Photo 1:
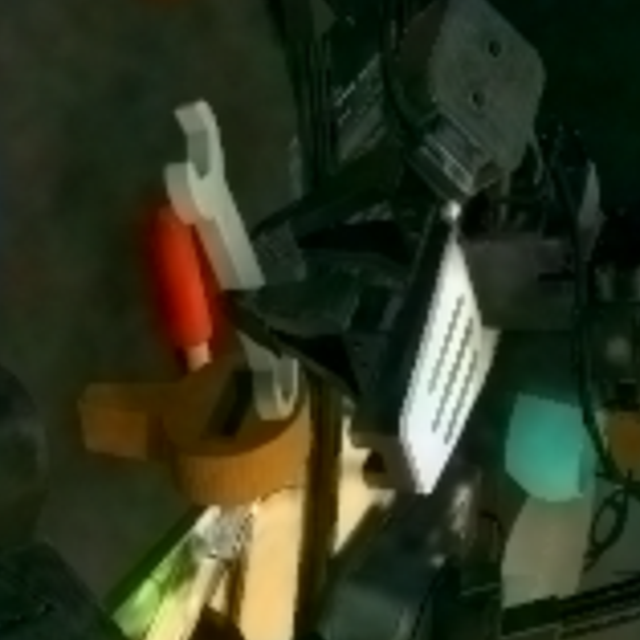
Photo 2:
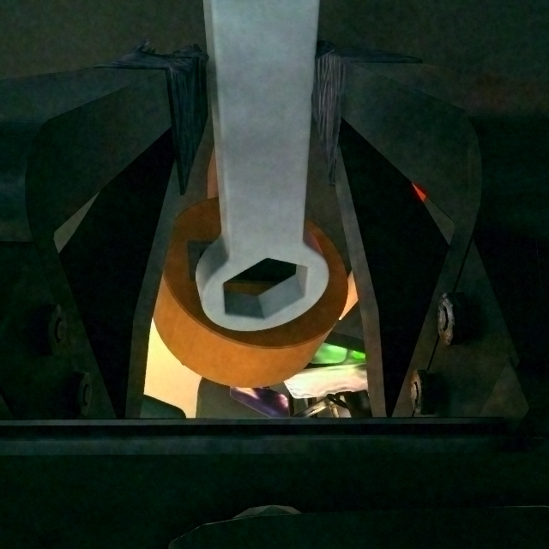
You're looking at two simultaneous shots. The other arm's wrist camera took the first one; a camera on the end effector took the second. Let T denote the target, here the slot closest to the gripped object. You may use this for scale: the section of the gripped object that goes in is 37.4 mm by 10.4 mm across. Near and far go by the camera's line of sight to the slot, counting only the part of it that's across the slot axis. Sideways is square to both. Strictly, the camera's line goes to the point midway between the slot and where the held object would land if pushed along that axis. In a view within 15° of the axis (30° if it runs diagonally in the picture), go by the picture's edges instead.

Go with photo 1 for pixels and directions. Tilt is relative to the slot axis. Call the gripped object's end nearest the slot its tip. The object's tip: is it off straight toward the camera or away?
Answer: Away, by 13°.
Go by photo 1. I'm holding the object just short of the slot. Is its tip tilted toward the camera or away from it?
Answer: Away from the camera.
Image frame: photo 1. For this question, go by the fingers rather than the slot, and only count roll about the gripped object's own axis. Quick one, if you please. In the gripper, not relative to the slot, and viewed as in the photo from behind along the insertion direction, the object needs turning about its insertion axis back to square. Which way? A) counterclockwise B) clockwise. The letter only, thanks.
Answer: B
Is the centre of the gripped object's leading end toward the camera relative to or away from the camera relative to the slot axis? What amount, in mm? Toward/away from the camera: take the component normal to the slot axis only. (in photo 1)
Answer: toward, 14.2 mm
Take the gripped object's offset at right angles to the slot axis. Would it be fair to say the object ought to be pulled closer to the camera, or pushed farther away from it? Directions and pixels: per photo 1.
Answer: pushed
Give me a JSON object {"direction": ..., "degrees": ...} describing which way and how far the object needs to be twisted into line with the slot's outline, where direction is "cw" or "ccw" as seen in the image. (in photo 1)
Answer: {"direction": "cw", "degrees": 6}
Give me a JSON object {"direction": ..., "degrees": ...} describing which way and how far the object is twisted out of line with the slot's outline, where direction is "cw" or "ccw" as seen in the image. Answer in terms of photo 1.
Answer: {"direction": "ccw", "degrees": 6}
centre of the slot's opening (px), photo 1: (234,402)
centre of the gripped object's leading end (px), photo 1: (285,397)
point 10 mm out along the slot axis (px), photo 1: (232,384)
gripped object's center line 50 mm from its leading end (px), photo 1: (259,326)
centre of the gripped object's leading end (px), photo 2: (263,316)
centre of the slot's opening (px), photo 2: (258,263)
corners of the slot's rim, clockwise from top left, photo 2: (198,243), (309,251), (316,283), (201,277)
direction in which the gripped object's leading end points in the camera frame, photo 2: [0.00, 0.64, 0.76]
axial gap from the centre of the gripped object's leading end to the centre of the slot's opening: 7.1 mm
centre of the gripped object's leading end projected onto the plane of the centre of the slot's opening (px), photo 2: (257,328)
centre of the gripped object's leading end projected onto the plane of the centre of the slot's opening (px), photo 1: (286,410)
